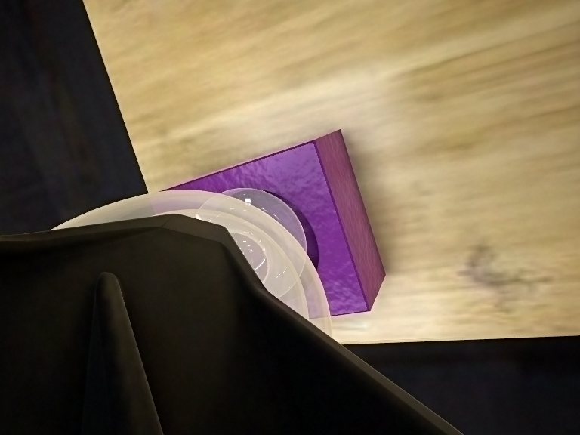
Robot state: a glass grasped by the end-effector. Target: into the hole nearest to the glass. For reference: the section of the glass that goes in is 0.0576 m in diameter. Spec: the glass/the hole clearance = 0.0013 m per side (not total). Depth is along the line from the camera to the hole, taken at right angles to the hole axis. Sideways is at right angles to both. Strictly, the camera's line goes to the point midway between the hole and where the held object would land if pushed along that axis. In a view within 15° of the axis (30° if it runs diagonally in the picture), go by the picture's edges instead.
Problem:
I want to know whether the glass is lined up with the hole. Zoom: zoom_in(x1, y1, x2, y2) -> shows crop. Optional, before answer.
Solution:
zoom_in(150, 100, 360, 310)
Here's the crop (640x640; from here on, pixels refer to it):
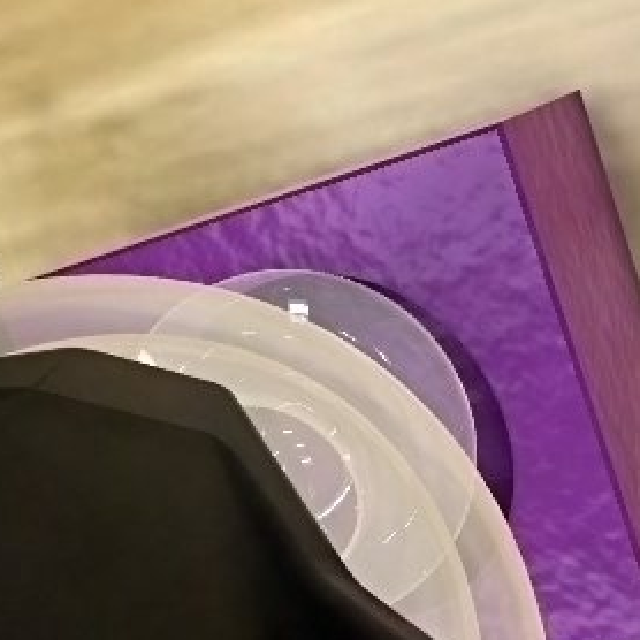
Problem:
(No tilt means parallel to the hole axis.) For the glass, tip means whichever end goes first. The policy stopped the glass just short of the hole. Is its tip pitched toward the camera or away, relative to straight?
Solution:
Its tip is pitched away from the camera.
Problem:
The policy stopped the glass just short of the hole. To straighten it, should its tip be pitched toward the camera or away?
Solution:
Its tip should be pitched toward the camera.
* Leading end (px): (295, 448)
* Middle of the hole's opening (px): (338, 452)
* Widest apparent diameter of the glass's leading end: 364 px
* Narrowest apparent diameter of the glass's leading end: 340 px
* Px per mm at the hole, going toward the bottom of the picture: 6.1
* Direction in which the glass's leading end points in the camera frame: [0.11, -0.23, 0.97]
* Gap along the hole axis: 8.5 mm
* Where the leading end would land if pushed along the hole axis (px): (319, 429)
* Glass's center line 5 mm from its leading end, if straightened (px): (280, 459)
